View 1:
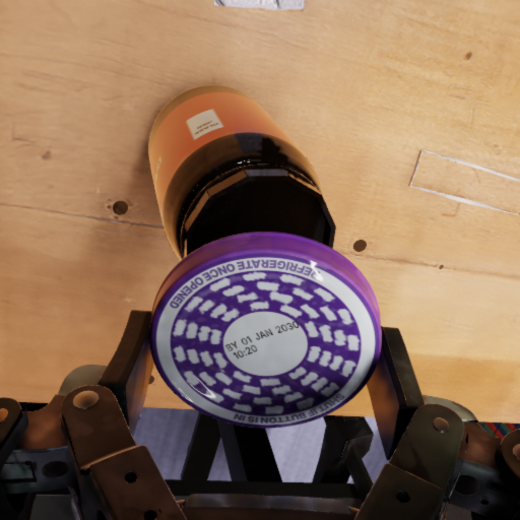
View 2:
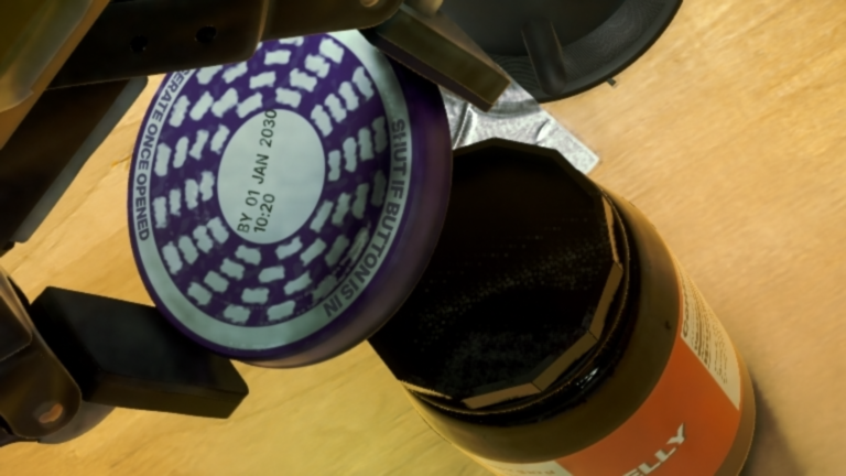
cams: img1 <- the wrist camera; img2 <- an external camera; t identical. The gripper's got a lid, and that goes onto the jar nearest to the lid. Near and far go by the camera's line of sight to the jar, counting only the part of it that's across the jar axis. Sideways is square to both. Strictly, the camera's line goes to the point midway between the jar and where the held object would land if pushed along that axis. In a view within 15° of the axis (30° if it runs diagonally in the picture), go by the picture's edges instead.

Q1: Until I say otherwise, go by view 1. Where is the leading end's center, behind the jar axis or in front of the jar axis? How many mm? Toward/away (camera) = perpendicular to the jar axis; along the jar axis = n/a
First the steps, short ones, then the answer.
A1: View 1: leading end at [265, 329], jar at [262, 247]
View 2: leading end at [293, 183], jar at [478, 263]
Let g be the gap along the axis, d the offset away from view 1's camera, and s the offset to the right in view 1
s ≈ -10.5 mm
In view 1 it looks 21.9 mm out along the axis: 0.52 g + 0.86 d + 0.04 s = 21.9
In view 2 it looks 33.9 mm out along the axis: 0.51 g - 0.8 d + 0.32 s = 33.9
Solving: g = 58.4 mm, d = -9.4 mm
So: In front, 9.4 mm
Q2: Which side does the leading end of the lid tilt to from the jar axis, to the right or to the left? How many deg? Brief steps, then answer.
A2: Leading end at [265, 329]
10 mm back along its center line: [265, 351]
If it were straight, that would be at [273, 349]
The difference has a component of 8.8 px to the left
At about 3.56 px/mm, that's 8.8 / 3.56 = 2.5 mm
Its back end leans asin(2.5 / 10) = 14° that way, so its leading end points to the right
So: Right, 14°
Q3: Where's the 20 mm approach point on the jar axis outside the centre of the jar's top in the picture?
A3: [275, 273]
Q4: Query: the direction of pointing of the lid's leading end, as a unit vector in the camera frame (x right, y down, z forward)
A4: [0.02, -0.54, 0.84]
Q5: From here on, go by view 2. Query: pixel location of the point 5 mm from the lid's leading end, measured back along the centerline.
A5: [276, 178]
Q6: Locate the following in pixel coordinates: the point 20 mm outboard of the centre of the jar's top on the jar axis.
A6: [443, 228]
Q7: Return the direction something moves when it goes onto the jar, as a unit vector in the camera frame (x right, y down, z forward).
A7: [0.40, 0.37, 0.84]
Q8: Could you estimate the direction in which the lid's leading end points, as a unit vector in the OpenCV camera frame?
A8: [0.52, 0.16, 0.84]
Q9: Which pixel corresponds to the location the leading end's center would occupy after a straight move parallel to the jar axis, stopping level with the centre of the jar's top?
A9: [422, 293]
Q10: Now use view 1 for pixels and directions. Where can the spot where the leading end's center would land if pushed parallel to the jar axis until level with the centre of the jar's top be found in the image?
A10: [229, 239]
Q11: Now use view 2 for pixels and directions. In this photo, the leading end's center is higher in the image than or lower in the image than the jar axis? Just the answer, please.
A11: Lower
